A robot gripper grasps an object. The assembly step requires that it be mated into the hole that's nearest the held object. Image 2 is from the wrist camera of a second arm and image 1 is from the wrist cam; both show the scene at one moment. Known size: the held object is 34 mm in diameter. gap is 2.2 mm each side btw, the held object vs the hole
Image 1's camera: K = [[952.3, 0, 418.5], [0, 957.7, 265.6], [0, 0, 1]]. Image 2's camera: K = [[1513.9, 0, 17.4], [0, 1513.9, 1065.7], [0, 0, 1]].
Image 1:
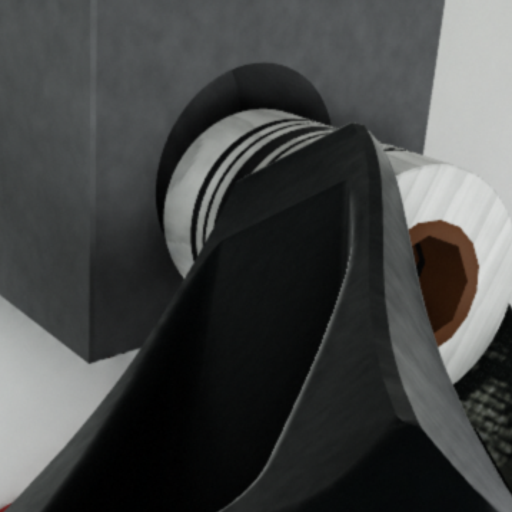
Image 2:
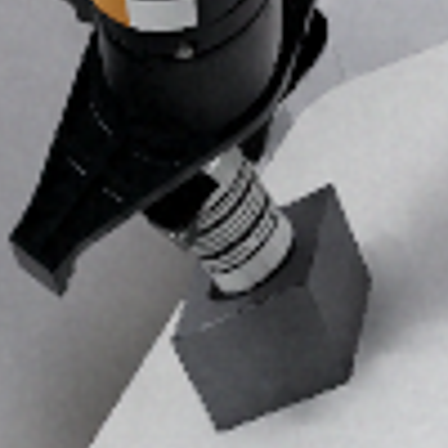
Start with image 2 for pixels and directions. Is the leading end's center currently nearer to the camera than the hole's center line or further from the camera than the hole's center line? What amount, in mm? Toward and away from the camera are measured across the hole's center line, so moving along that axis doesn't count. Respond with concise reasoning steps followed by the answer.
Image 2: leading end at (255, 257), hole at (251, 269)
Image 1: leading end at (257, 209), hole at (251, 173)
Let g be the gap along the axis, d the offset away from image 2's camera, and s the offset to the right in image 2
s ≈ 3.3 mm
In image 2 it looks 3.3 mm out along the axis: 0.93 g + 0.37 d = 3.3
In image 1 it looks 5.0 mm across the axis (down is positive): -0.73 d + 0.68 s = 5.0
Solving: g = 5.1 mm, d = -3.8 mm
=> nearer, 3.8 mm
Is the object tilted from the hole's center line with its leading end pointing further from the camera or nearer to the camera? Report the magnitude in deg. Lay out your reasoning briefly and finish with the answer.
If it were straight, the object would be seen about 69° from end-on
It's seen about 62° from end-on
Its tail end leans 69 - 62 = 7° nearer to the camera, so its leading end points further from the camera
=> further, 7°
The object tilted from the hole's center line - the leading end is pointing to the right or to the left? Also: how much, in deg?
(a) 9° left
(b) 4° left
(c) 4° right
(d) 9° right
d
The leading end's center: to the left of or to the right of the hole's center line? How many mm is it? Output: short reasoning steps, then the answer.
Leading end at (255, 257), hole at (251, 269)
Gap along the axis ≈ 5.0 mm
Pushed straight in, it lands at (260, 268)
Its miss has a component of 8.9 px to the right
Scale that way ≈ 2.68 px/mm
Offset = 8.9 / 2.68 = 3.3 mm
=> right, 3.3 mm
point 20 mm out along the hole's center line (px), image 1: (330, 210)
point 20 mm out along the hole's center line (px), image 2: (230, 223)
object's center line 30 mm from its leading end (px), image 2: (213, 198)
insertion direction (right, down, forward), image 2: [0.51, 0.57, 0.64]
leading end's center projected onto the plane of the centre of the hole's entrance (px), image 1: (239, 199)
